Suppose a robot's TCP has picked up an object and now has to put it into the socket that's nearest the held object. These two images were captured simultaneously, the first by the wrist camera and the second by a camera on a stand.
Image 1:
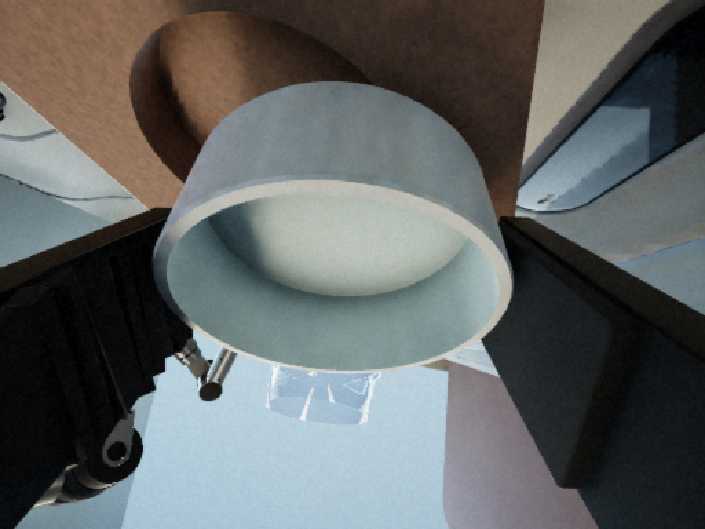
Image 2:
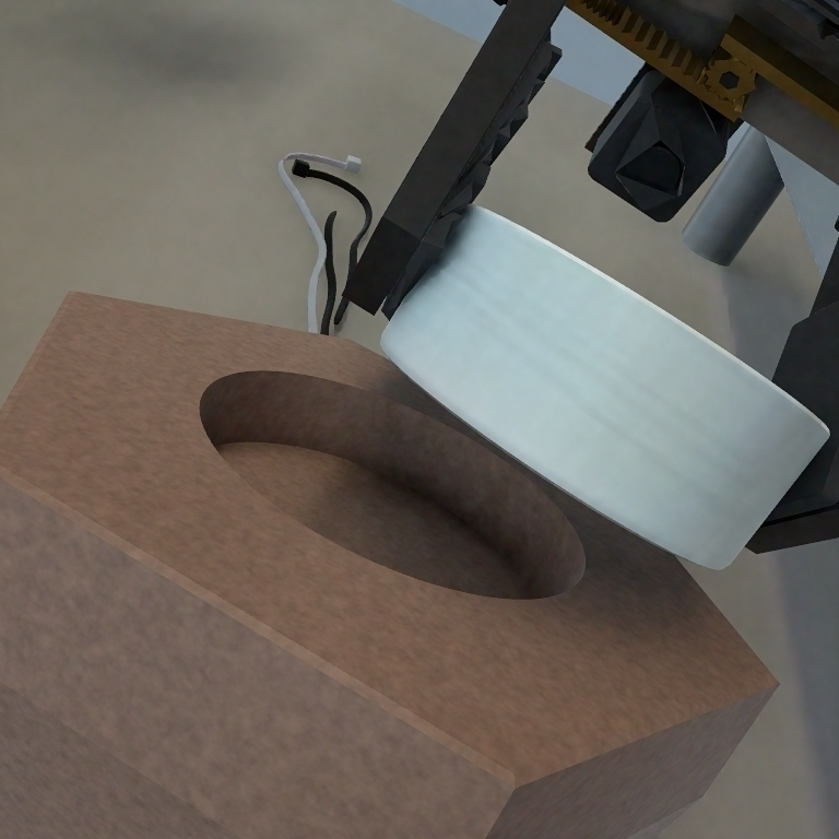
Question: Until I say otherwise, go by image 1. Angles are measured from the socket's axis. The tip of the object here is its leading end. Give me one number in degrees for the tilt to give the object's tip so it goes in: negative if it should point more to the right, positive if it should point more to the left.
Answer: -5°
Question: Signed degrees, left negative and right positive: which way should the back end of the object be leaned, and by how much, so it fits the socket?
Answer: -5°
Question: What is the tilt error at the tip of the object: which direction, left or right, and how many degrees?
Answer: Left, 5°
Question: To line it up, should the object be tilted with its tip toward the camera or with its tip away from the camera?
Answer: Tilt it 10° with its tip toward the camera.
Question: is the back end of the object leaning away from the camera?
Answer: no
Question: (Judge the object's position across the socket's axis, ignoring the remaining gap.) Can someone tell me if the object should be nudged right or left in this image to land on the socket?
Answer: It should be nudged left.
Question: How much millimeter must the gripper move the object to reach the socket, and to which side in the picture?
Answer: 21 mm to the left
